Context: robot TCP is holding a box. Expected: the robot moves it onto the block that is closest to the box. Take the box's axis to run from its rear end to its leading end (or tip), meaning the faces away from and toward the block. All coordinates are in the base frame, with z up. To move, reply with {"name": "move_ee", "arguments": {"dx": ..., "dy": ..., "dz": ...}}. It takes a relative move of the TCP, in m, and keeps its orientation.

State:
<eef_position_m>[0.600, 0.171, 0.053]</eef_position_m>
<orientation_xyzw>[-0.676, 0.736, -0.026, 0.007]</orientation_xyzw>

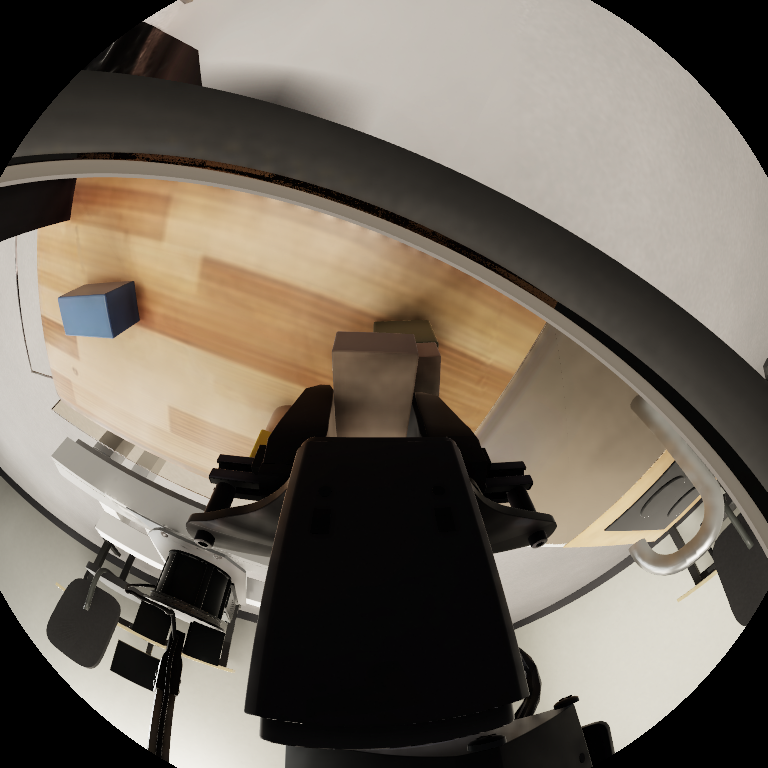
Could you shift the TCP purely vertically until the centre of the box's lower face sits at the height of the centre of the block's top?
{"name": "move_ee", "arguments": {"dx": 0.000, "dy": 0.000, "dz": -0.004}}
